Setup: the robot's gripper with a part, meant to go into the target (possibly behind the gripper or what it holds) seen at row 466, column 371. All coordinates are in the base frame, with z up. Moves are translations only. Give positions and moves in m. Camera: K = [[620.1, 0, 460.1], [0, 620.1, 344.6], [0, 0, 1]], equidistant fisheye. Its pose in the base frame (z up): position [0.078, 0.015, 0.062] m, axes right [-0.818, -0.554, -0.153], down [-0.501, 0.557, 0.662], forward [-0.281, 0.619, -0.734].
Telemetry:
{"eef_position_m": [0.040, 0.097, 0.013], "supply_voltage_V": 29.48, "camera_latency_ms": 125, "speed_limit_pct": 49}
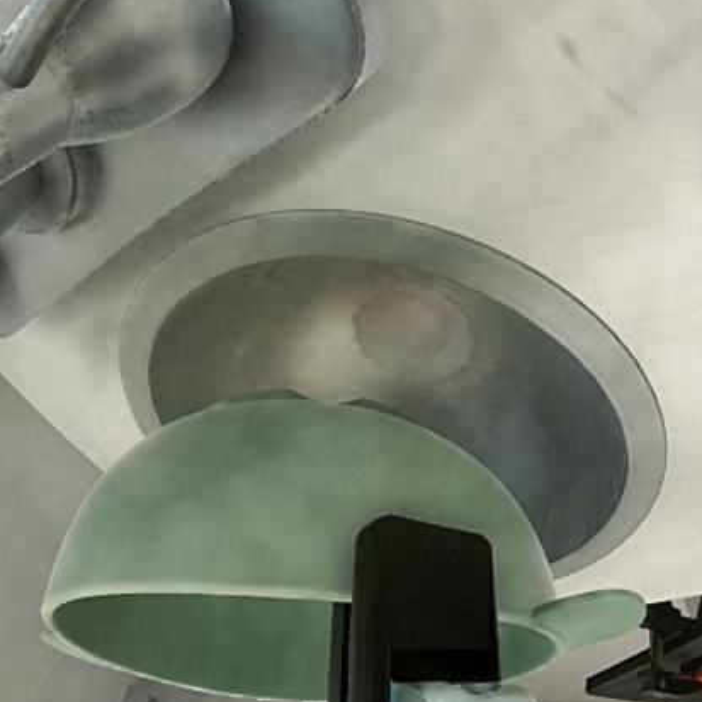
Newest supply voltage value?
29.48 V
